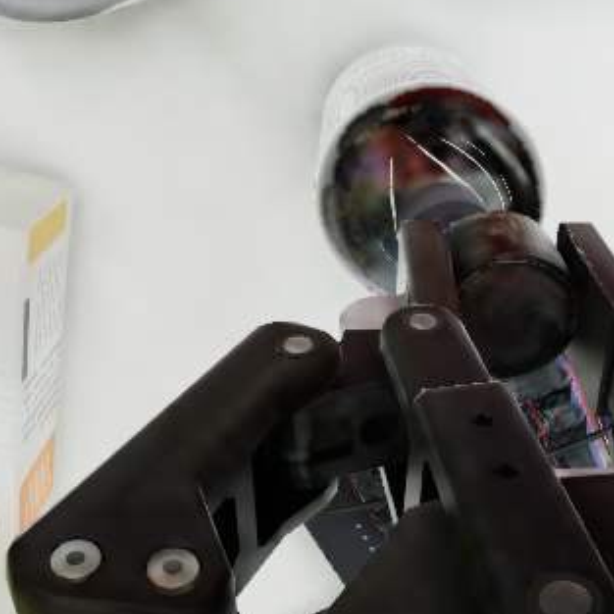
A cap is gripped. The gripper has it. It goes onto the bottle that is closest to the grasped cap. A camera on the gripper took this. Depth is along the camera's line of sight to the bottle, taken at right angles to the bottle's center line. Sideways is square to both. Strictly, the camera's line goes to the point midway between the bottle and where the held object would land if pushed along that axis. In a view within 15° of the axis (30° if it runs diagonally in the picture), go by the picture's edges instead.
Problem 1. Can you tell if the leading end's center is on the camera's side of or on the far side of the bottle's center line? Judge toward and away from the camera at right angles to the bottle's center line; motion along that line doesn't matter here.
far side
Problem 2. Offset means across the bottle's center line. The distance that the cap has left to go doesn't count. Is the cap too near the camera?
No
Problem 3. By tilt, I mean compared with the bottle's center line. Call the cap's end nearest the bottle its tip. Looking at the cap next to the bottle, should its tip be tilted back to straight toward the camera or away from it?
Its tip should be tilted back away from the camera.
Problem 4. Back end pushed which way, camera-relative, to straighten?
Toward the camera.
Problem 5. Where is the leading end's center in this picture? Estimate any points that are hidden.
[492, 270]
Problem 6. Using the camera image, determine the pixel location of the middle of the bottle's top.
[453, 251]
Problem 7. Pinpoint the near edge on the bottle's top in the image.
[433, 204]
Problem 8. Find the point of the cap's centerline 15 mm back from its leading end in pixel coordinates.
[505, 308]
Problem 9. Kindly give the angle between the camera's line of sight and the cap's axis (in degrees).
30°
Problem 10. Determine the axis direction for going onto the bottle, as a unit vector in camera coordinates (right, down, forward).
[0.00, -0.31, 0.95]
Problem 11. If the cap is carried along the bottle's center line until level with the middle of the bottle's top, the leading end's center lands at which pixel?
[485, 255]
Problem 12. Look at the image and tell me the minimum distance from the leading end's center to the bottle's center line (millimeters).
7 mm
